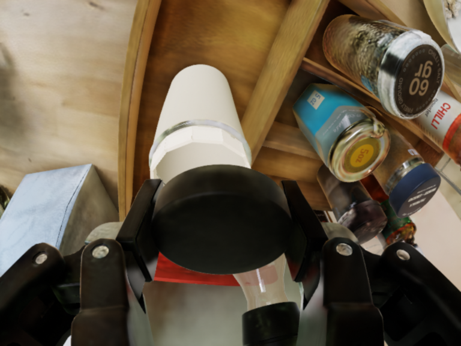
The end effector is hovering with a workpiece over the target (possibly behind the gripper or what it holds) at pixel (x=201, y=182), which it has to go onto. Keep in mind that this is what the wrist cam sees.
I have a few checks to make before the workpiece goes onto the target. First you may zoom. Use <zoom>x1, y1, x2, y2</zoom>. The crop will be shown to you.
<zoom>90, 70, 340, 320</zoom>
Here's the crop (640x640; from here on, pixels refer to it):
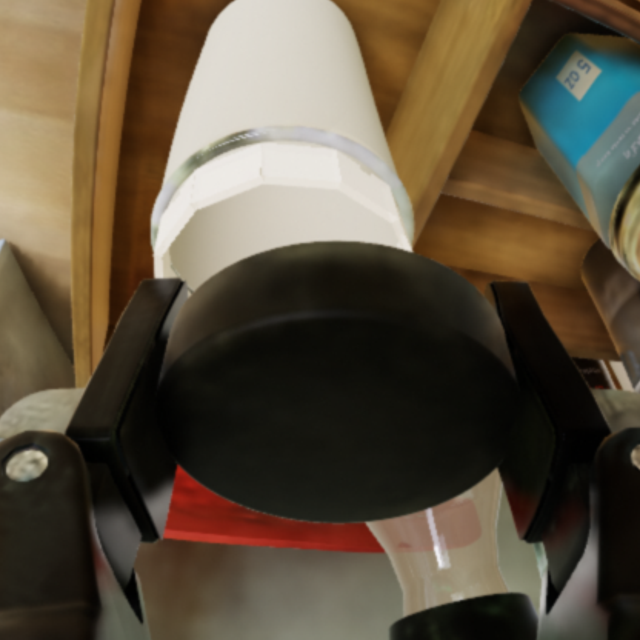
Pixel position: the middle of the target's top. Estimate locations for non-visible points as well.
(285, 288)
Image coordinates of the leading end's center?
(337, 373)
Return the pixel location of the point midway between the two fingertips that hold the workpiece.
(336, 322)
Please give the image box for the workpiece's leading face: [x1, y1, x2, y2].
[168, 239, 505, 460]
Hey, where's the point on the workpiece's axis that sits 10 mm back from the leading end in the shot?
(338, 427)
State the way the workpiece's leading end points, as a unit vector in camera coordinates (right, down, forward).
[-0.04, -0.63, 0.78]
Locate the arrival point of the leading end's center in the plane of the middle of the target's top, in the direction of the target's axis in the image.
(326, 293)
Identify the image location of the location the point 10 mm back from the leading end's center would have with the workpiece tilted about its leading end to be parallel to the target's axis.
(345, 429)
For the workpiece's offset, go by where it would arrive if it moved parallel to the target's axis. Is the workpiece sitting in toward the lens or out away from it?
out
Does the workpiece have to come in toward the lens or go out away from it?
in
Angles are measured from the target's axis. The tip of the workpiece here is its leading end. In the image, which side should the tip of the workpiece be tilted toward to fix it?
Left
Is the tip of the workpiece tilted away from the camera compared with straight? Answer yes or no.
yes
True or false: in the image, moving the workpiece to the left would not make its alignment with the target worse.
True
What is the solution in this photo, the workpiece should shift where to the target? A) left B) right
A
